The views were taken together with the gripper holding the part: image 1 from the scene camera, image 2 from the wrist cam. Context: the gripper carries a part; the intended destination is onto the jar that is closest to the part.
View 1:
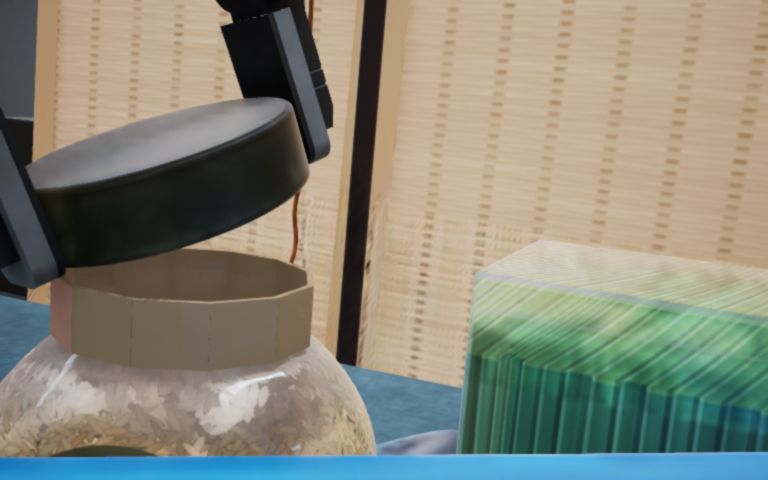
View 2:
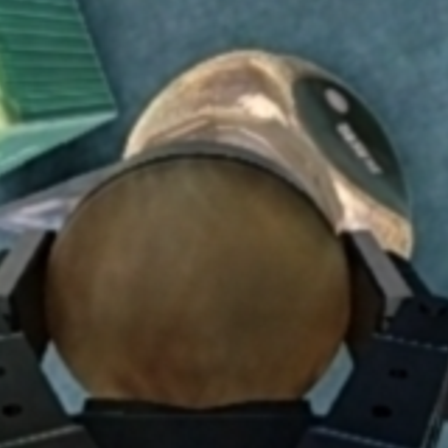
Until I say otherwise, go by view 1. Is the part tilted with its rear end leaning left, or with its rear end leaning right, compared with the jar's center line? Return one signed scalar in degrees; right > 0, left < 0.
-19
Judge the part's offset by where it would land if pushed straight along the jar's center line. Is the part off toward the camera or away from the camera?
away from the camera
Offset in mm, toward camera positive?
-7.0 mm
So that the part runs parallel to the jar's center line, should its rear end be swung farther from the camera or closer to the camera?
farther
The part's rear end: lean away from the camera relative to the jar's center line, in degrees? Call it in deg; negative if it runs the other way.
-7
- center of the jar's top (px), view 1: (188, 271)
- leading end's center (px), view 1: (175, 209)
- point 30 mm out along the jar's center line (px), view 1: (193, 140)
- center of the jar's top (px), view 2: (218, 233)
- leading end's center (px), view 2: (197, 278)
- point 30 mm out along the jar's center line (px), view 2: (171, 266)
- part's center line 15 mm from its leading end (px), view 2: (197, 304)
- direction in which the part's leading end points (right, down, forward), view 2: [0.01, -0.21, 0.98]
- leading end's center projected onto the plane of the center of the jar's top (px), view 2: (216, 263)
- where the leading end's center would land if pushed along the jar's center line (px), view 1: (173, 264)
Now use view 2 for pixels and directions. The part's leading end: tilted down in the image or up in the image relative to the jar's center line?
up
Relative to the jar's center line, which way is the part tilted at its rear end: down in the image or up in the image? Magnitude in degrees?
down, 4°
